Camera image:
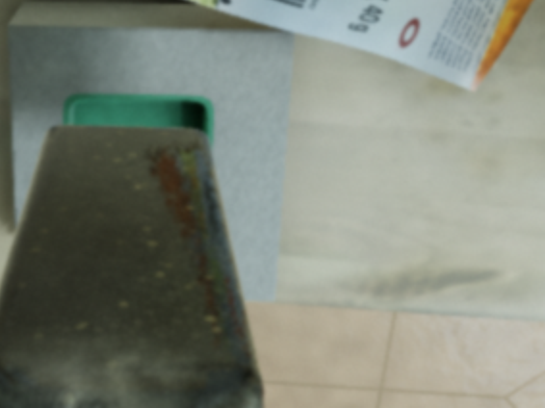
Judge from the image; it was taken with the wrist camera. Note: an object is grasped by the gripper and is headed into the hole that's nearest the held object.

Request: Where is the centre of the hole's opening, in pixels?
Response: [137, 161]

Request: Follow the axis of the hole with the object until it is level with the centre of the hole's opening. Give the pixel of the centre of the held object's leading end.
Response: [129, 132]

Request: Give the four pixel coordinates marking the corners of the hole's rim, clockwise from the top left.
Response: [68, 98], [208, 101], [203, 222], [69, 219]

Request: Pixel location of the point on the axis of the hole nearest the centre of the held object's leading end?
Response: [134, 229]

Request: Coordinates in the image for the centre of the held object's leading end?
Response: [125, 196]

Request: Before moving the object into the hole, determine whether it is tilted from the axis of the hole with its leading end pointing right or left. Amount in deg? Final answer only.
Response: left, 1 degree

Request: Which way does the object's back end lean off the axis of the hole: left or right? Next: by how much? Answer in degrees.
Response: right, 1 degree

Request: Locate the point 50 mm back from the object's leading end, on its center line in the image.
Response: [122, 286]

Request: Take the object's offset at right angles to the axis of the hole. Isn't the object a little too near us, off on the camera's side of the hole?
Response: Yes

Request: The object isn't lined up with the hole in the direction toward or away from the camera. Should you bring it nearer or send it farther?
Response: Farther
